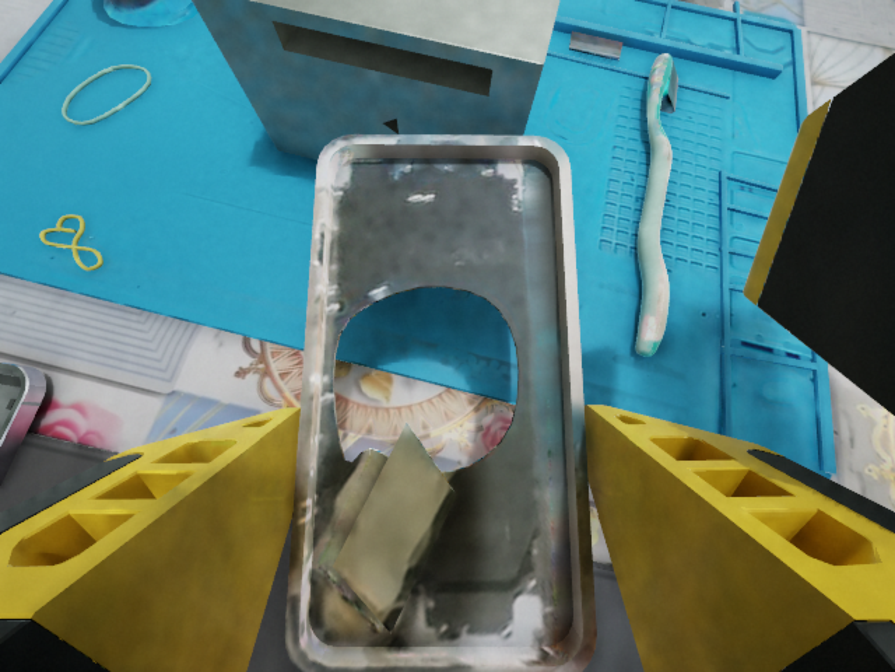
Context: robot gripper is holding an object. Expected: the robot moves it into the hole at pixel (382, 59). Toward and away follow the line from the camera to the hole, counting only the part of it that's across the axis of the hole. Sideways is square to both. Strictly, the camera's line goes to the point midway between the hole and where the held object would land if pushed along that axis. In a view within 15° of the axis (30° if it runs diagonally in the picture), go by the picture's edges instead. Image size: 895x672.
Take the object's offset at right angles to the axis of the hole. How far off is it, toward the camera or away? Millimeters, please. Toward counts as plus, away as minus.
+13.9 mm

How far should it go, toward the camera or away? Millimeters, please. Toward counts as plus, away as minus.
-13.9 mm

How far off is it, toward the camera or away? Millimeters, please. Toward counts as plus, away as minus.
+13.9 mm

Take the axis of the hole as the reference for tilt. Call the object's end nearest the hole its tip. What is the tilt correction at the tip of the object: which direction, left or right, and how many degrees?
Right, 16°

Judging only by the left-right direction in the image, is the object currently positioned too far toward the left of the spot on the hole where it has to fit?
No

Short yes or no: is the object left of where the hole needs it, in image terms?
No
